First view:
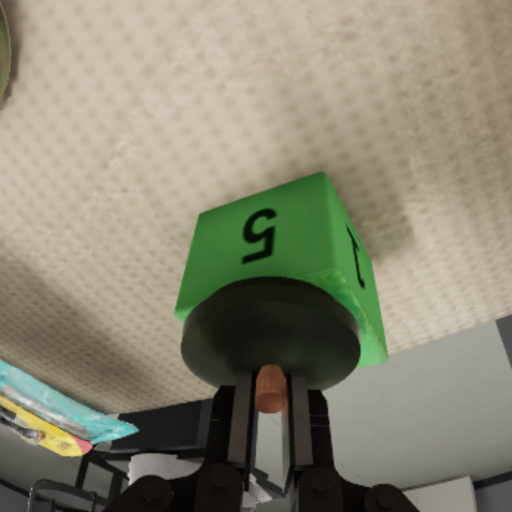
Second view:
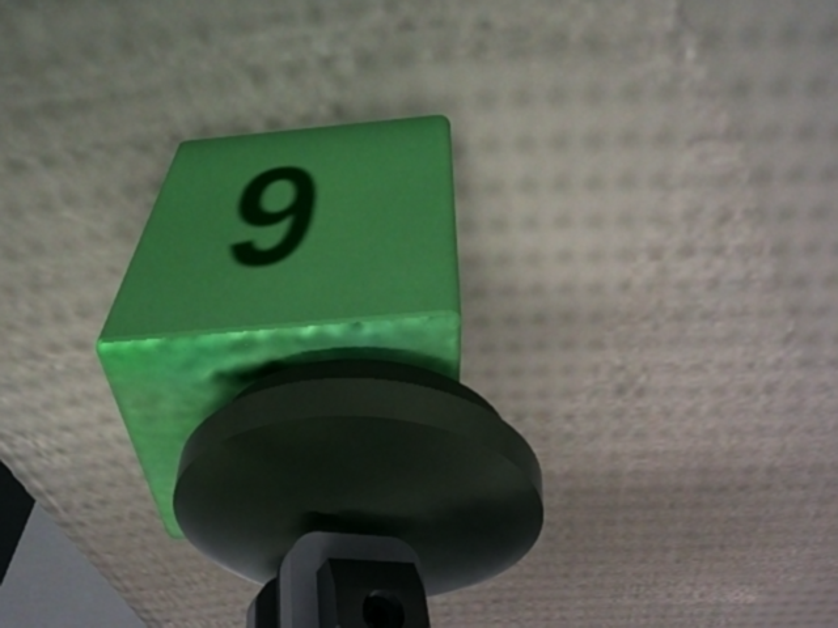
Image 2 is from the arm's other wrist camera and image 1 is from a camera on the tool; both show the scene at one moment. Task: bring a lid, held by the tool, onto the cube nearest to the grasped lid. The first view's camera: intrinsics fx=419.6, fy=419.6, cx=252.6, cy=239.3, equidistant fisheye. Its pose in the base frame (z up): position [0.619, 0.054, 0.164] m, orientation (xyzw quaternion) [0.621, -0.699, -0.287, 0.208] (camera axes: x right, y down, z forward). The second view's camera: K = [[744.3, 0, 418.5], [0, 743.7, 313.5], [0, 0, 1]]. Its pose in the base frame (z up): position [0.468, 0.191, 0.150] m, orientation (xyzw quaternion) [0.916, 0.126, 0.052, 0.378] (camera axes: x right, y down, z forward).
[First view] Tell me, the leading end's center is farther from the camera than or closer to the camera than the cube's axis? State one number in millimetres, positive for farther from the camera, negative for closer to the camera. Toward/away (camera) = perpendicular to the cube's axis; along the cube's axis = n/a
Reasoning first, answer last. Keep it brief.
The first view: leading end at (271, 326), cube at (288, 342)
The second view: leading end at (364, 454), cube at (290, 450)
Let g be the gap along the axis, d the offset away from the first view's camera, and s the offset to the right in the first view
s ≈ -6.9 mm
In the first view it looks -6.1 mm out along the axis: 0.82 g + 0.57 d + 0.01 s = -6.1
In the second view it looks 14.2 mm across the axis (right is positive): -0.98 d - 0.18 s = 14.2
Solving: g = 1.8 mm, d = -13.2 mm
Answer: -13.2

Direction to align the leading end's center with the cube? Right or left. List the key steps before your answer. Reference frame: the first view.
Leading end at (271, 326), cube at (288, 342)
Gap along the axis ≈ 1.9 mm
Pushed straight on, it lands at (271, 322)
Its miss has a component of 17.3 px left
Scale that way ≈ 2.51 px/mm
Offset = 17.3 / 2.51 = 6.9 mm
Answer: right

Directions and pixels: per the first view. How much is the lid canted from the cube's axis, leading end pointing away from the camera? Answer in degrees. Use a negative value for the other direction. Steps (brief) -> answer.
If it were straight, the lid would be seen about 53° from end-on
It's seen about 53° from end-on
Its back end leans 53 - 53 = 0°
Answer: 0
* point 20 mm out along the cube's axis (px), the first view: (287, 384)
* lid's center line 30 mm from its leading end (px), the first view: (269, 395)
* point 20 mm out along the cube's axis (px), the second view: (276, 544)
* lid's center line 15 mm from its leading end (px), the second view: (359, 525)
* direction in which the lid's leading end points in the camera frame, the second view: [0.01, -0.72, 0.70]
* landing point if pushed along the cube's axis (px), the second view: (365, 446)
